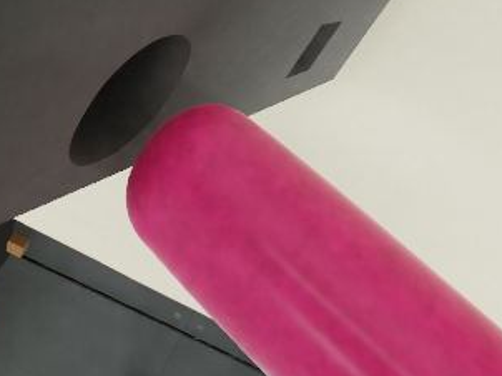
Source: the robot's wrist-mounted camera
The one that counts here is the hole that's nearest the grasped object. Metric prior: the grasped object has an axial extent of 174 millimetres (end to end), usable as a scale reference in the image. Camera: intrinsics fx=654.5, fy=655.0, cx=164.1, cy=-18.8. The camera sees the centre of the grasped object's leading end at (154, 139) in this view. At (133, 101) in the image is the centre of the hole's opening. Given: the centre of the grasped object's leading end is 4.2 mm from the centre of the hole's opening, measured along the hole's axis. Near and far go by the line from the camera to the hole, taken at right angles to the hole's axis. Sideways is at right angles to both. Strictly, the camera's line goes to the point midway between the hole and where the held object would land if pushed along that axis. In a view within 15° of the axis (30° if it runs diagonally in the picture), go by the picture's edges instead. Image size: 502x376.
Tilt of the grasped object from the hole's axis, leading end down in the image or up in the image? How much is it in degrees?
1° down

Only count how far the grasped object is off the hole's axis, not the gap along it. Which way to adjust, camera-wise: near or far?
Near.

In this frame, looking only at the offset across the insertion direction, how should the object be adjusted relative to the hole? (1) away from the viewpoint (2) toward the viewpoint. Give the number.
2

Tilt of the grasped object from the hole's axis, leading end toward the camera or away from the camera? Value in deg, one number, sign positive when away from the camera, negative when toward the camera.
-1

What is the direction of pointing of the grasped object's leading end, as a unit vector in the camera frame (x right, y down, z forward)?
[-0.71, -0.56, 0.42]

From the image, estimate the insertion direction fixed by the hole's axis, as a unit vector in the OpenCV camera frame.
[-0.70, -0.57, 0.43]

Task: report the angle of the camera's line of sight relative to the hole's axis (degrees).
69

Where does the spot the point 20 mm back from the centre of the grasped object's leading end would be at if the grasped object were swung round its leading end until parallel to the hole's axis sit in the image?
(265, 246)

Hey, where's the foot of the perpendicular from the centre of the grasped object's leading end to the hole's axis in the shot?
(154, 121)

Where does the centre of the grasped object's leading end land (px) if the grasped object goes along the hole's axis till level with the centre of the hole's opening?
(134, 119)
